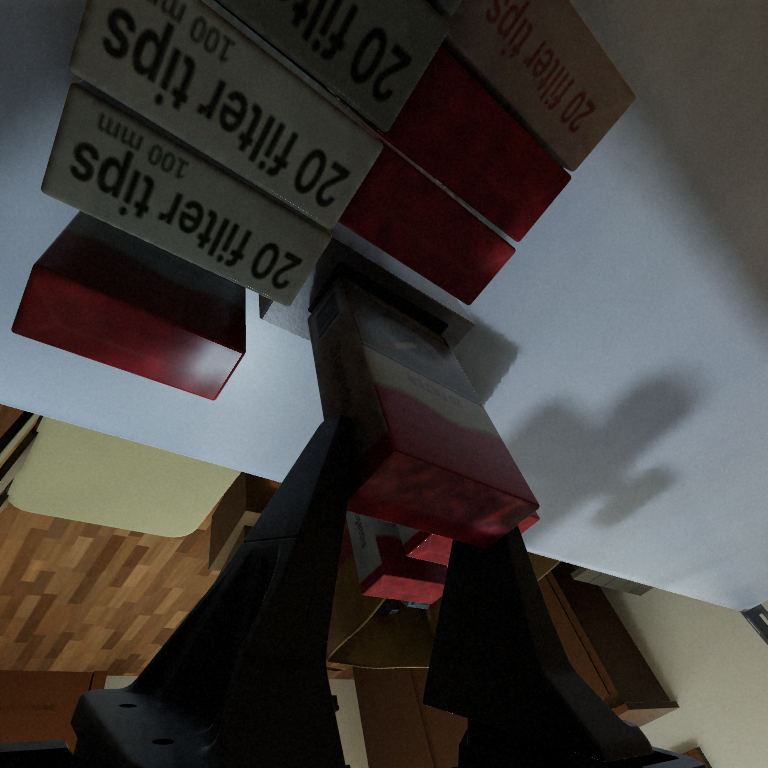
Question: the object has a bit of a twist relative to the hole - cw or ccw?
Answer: cw

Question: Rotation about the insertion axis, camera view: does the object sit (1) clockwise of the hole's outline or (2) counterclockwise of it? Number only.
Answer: 1

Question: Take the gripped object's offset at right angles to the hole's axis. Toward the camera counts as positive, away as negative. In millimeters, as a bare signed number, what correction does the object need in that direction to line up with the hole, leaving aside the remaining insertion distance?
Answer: 2.4

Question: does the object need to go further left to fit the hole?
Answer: no

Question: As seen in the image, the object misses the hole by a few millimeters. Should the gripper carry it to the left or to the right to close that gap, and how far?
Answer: To the right, 2.7 mm

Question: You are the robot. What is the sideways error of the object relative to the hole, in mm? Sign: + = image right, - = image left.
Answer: -2.7 mm
